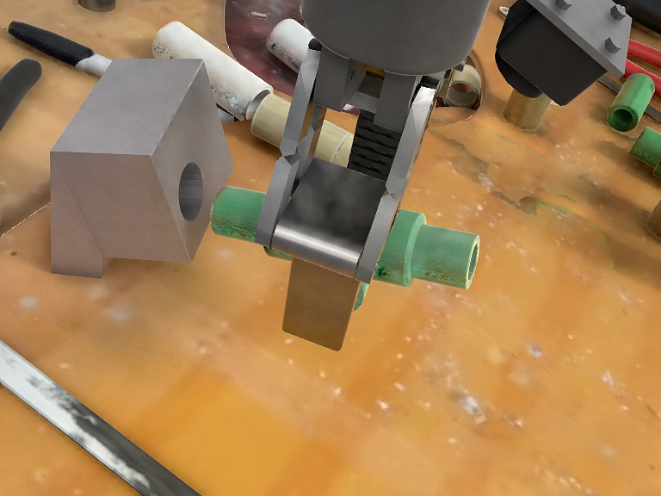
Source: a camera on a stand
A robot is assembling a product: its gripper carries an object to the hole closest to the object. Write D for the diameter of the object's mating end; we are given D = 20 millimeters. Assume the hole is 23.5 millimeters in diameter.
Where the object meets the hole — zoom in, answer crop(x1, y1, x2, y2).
crop(130, 100, 280, 250)
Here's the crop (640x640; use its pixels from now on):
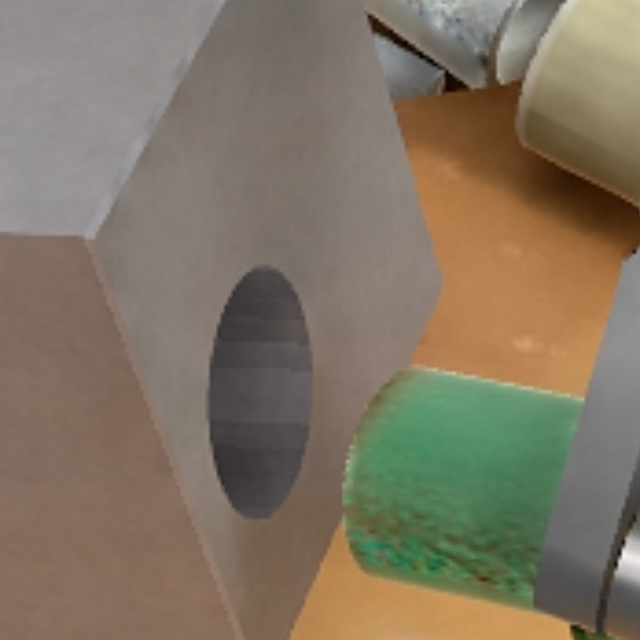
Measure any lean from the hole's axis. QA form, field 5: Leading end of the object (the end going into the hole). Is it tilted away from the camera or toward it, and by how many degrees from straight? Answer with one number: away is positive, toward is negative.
6°
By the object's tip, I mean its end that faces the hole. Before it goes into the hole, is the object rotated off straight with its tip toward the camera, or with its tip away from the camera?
It's rotated with its tip away from the camera.
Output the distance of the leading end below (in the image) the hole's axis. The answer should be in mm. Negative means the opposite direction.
+6.5
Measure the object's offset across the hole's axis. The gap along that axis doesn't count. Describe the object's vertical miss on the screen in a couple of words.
Too far down
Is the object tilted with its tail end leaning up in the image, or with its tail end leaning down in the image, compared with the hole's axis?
Down
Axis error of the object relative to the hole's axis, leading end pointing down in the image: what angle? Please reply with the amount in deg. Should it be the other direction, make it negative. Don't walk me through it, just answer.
-7
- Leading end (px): (394, 472)
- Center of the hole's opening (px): (262, 393)
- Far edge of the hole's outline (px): (312, 397)
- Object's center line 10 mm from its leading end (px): (491, 491)
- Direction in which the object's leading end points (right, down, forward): [-0.93, -0.19, 0.32]
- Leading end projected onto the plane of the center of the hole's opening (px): (261, 464)
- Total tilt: 9 degrees
